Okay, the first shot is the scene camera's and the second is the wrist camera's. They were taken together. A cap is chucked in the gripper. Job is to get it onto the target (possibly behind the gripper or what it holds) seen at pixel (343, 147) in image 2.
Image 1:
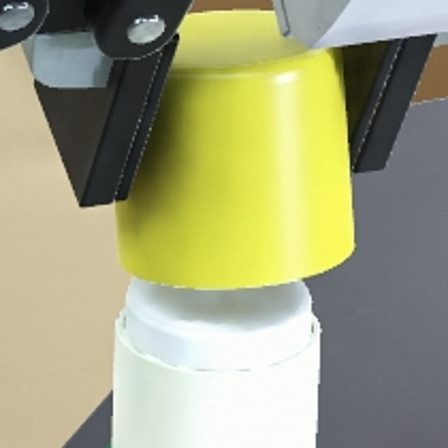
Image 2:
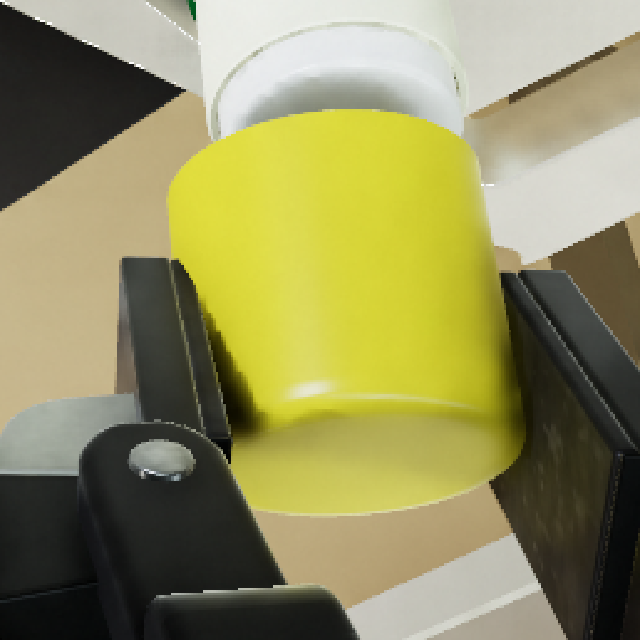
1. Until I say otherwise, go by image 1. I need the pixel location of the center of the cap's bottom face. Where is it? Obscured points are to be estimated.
(236, 253)

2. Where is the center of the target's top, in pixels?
(219, 292)

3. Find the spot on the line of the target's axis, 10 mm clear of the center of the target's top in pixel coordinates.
(221, 224)

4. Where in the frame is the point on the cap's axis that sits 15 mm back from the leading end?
(229, 144)

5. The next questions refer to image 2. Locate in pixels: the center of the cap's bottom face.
(321, 189)

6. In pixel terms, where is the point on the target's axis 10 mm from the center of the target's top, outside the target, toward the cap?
(355, 223)

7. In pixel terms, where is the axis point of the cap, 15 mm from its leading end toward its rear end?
(339, 324)

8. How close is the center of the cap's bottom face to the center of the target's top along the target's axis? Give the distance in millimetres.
4.9 mm

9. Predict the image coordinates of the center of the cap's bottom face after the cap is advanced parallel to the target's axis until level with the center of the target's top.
(315, 153)

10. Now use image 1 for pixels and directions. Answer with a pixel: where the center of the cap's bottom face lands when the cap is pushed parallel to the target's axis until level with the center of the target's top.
(235, 286)

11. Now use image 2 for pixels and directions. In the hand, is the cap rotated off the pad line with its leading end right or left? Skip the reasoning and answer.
left

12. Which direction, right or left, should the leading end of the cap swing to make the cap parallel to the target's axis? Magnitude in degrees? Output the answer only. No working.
1° left

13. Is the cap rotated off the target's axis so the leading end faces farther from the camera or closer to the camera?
closer

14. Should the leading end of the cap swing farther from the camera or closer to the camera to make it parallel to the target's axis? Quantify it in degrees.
10° farther

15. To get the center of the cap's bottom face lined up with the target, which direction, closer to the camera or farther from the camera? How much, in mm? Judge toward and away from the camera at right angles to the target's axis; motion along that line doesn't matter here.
0.2 mm closer

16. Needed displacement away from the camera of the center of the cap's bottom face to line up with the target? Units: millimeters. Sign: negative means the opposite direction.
-0.2
